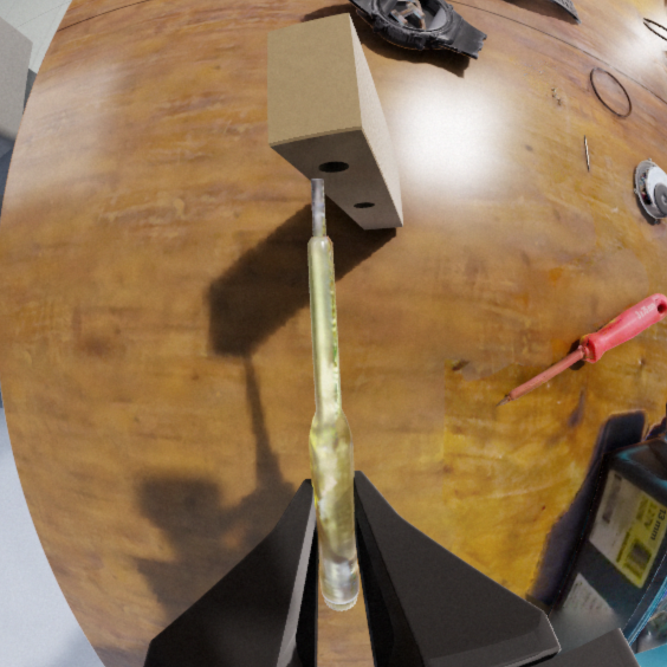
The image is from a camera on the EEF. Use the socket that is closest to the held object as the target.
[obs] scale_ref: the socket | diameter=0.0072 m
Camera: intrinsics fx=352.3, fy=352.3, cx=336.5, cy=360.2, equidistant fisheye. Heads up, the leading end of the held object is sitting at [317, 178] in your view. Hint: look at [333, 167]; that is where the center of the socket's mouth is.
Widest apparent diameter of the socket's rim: 31 px
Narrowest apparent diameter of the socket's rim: 11 px
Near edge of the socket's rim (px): [333, 161]
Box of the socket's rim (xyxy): [318, 161, 349, 172]
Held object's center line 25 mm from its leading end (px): [322, 283]
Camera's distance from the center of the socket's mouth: 8.5 cm
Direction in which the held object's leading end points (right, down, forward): [-0.04, -0.95, -0.31]
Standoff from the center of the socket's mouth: 2 mm
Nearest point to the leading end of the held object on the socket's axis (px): [334, 175]
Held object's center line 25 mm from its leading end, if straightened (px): [323, 283]
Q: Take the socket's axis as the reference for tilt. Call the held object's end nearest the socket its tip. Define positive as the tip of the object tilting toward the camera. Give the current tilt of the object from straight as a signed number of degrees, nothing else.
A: 8
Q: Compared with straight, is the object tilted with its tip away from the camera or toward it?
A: It's tilted with its tip toward the camera.
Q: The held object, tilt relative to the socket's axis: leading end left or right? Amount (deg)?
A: 1° right
